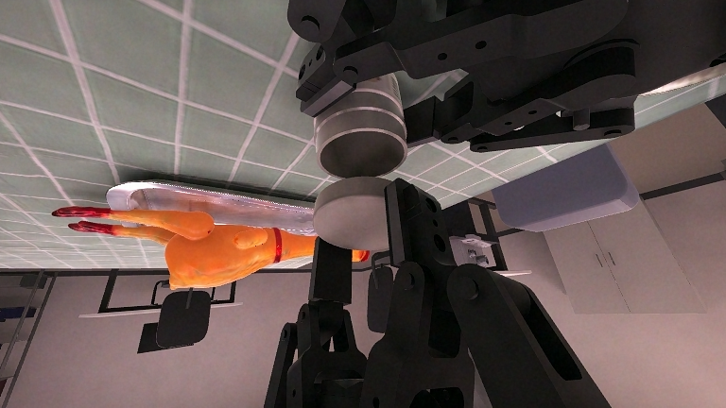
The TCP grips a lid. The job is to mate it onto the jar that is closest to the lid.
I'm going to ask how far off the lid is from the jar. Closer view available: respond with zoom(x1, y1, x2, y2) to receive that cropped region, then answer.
zoom(260, 100, 450, 290)
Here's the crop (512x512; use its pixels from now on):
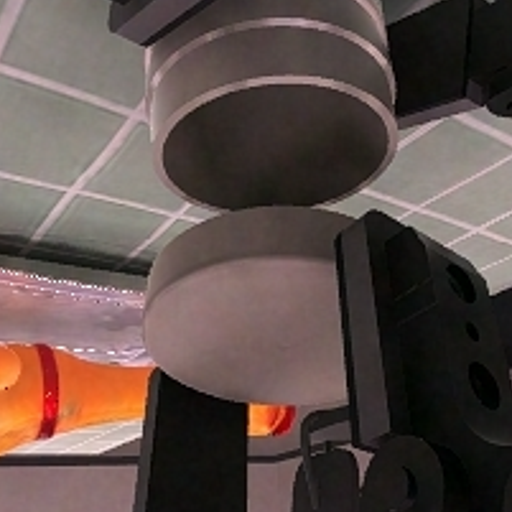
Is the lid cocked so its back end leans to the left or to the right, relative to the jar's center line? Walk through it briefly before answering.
Leading end at (283, 296)
10 mm back along its center line: (283, 339)
If it were straight, that would be at (287, 344)
The difference has a component of 4.2 px to the left
At about 5.23 px/mm, that's 4.2 / 5.23 = 0.8 mm
Its back end leans asin(0.8 / 10) = 5° that way, so its leading end points to the right
Answer: Left
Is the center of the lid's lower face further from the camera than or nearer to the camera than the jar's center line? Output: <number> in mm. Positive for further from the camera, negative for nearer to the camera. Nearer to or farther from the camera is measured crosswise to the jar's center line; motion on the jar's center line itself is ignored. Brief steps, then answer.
Leading end at (283, 296), jar at (276, 159)
Gap along the axis ≈ 21.5 mm
Pushed straight on, it lands at (273, 202)
Its miss has a component of 42.3 px further from the camera
Scale that way ≈ 2.6 px/mm
Offset = 42.3 / 2.6 = 16.3 mm
Answer: 16.3
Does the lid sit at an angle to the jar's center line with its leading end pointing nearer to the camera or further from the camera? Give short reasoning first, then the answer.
If it were straight, the lid would be seen about 69° from end-on
It's seen about 55° from end-on
Its back end leans 69 - 55 = 14° nearer to the camera, so its leading end points further from the camera
Answer: Further
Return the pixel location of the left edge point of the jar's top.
(154, 171)
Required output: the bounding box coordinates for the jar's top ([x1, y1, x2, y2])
[151, 76, 398, 217]
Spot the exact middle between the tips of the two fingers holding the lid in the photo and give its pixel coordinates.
(284, 330)
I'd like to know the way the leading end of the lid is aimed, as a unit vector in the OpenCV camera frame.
[0.01, -0.80, 0.59]
